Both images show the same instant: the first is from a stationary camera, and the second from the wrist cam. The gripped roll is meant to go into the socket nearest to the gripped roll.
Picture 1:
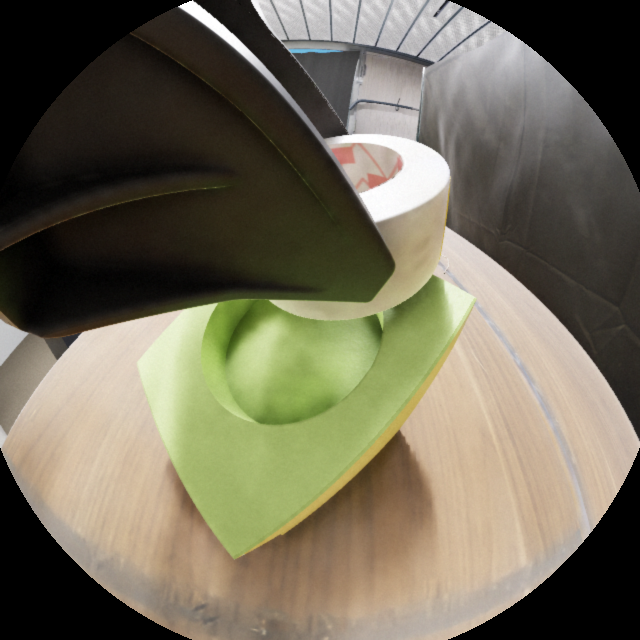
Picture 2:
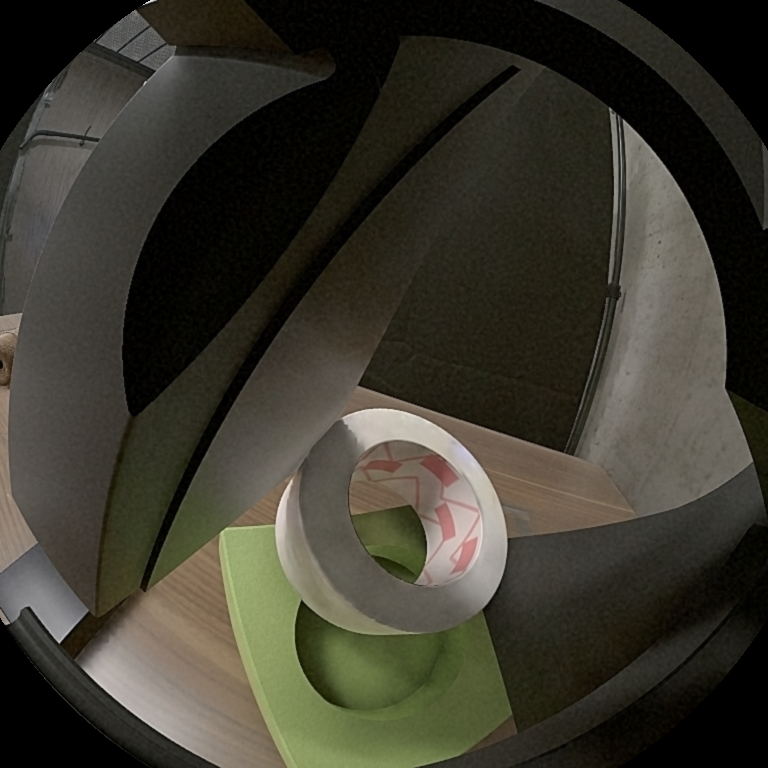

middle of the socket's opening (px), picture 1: [280, 323]
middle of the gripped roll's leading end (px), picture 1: [343, 239]
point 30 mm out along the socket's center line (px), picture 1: [235, 260]
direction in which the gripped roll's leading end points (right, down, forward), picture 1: [0.24, 0.52, 0.82]
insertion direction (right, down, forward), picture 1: [0.25, 0.52, 0.81]
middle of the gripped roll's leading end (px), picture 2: [375, 536]
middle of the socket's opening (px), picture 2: [393, 632]
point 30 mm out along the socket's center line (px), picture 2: [449, 629]
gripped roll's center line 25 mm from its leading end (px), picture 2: [417, 511]
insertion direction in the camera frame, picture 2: [-0.47, 0.64, 0.61]
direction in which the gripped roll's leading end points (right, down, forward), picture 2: [-0.48, 0.64, 0.60]
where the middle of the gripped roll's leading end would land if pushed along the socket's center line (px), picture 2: [362, 543]
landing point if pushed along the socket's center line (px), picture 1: [348, 259]
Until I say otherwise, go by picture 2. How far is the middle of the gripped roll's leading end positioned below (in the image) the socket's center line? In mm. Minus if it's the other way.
-34.7
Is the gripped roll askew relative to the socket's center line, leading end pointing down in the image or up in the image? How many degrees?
0 degrees
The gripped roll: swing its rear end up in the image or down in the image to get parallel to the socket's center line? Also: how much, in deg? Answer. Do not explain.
0 degrees
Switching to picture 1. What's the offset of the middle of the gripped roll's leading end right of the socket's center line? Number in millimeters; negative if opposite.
31.0
